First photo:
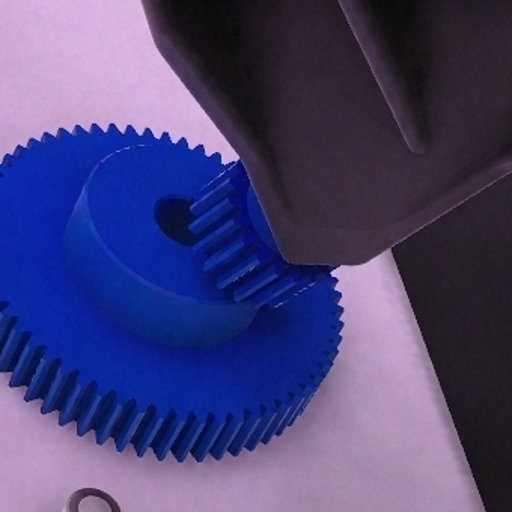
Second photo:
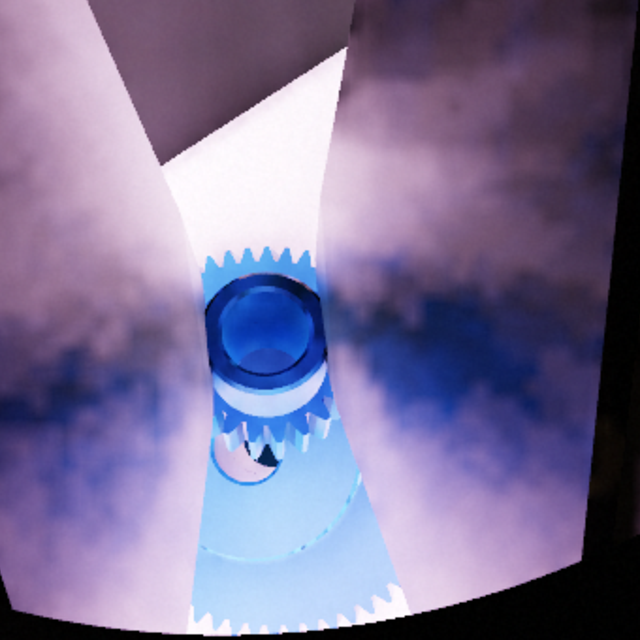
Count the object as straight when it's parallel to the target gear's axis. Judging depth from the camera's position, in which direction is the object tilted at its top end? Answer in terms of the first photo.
Toward the camera's position

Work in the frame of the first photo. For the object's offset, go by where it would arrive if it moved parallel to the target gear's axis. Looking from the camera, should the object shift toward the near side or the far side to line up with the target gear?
Far side

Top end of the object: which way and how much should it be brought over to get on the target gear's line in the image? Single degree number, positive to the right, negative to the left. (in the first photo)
-18°

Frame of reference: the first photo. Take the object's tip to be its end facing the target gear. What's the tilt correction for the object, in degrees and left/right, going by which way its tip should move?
18° right

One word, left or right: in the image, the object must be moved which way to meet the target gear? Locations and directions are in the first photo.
left

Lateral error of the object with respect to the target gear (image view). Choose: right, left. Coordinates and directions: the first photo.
Right
